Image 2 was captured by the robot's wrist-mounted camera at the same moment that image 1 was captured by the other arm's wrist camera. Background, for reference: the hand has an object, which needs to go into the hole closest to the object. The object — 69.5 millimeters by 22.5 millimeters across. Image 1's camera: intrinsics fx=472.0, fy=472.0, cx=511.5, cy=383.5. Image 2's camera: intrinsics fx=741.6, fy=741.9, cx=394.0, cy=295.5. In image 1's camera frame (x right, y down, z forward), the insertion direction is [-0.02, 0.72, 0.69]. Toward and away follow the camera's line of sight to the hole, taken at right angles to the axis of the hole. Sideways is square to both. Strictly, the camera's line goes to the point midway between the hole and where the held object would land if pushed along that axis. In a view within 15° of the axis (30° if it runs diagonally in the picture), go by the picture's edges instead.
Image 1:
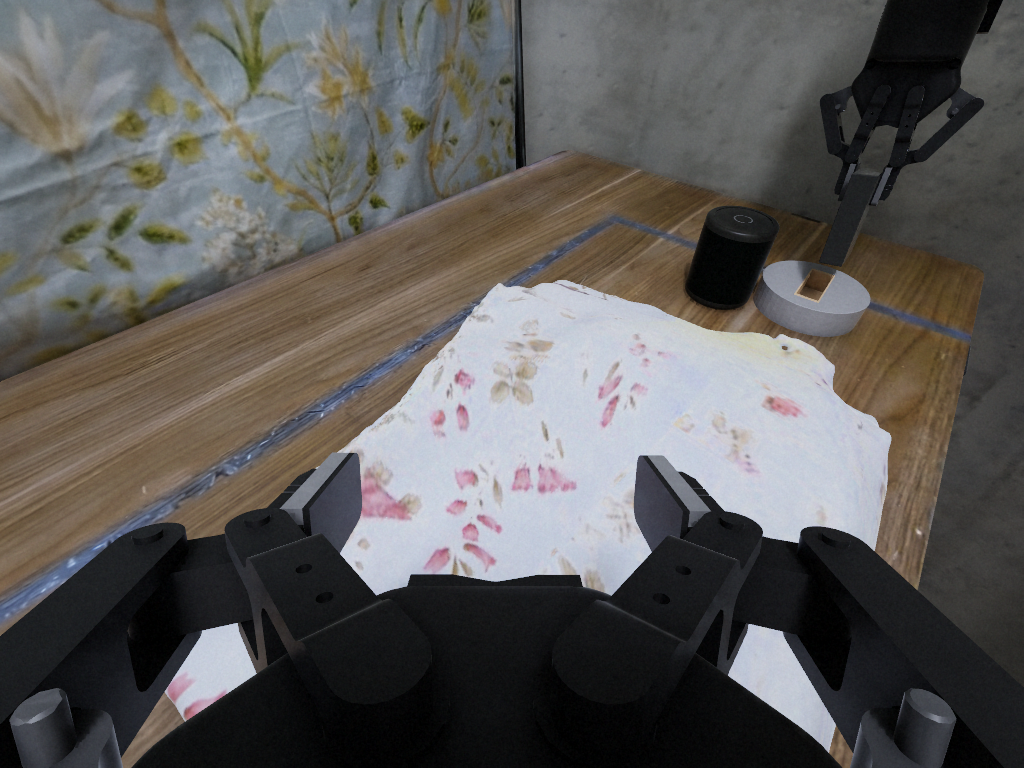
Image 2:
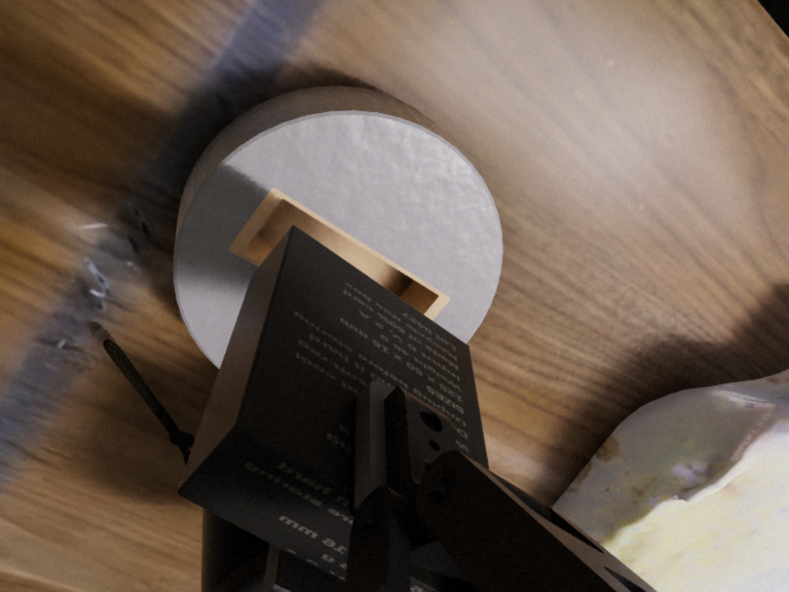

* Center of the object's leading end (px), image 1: (835, 258)
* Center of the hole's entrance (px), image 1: (815, 284)
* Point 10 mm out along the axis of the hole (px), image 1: (819, 277)
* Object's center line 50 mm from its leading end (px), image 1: (852, 213)
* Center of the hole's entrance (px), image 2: (345, 275)
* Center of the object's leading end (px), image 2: (363, 311)
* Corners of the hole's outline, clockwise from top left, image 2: (281, 197), (439, 295), (400, 342), (241, 252)
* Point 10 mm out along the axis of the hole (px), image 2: (349, 288)
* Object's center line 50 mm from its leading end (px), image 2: (357, 412)
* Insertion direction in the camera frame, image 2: [-0.21, -0.49, 0.85]
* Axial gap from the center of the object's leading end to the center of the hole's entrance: 36.2 mm
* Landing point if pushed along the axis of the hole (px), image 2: (346, 260)
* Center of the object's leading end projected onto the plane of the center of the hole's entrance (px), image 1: (820, 285)
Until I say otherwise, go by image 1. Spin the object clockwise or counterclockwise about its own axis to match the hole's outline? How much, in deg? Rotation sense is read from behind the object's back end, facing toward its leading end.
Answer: 0°
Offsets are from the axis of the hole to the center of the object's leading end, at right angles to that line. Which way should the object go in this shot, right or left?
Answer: It should go left.
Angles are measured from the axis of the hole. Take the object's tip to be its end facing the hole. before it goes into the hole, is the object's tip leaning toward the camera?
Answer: yes
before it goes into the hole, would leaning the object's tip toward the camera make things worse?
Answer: yes
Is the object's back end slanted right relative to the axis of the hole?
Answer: No
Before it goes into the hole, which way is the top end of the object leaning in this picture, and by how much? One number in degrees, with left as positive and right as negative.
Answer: 7°
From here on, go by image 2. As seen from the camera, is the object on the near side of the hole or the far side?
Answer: near
